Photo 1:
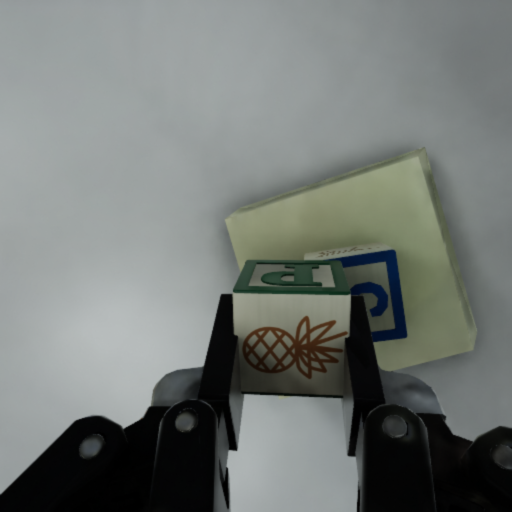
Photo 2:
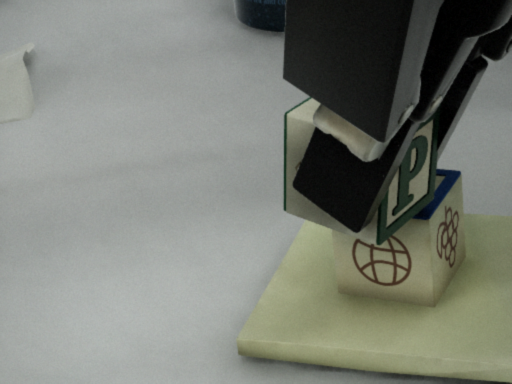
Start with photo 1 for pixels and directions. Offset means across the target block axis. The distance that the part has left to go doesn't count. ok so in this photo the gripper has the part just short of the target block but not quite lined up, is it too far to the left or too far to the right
too far to the left

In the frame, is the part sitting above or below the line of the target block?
Below

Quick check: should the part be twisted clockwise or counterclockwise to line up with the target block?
counterclockwise

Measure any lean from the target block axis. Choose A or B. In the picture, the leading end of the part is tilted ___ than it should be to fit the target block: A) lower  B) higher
B
